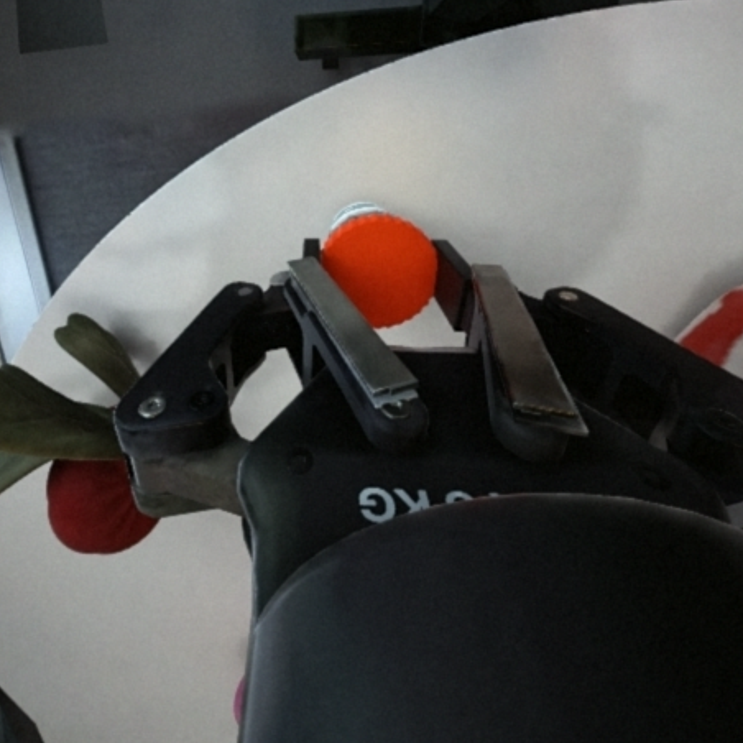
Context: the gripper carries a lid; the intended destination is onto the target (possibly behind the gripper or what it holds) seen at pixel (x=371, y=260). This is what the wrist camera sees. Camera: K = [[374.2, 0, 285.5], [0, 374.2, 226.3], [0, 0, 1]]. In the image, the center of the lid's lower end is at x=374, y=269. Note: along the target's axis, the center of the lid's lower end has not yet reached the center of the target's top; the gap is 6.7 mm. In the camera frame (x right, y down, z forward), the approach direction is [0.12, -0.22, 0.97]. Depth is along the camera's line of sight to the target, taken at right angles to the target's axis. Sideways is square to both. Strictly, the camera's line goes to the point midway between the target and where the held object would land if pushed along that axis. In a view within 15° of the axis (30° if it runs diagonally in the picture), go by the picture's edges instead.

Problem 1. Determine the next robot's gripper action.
Tilt the lid's back end 6° toward the camera, pivoting on its leading end. Move the lid 2 mm toward the camera. Then push it straight on.

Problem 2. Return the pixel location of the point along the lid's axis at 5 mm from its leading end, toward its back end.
x=376, y=274

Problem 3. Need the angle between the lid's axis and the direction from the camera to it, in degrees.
26°

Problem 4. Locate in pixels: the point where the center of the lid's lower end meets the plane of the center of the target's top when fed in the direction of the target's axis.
x=373, y=264

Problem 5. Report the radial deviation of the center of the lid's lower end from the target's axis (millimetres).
2 mm

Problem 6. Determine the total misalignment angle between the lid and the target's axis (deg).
6°
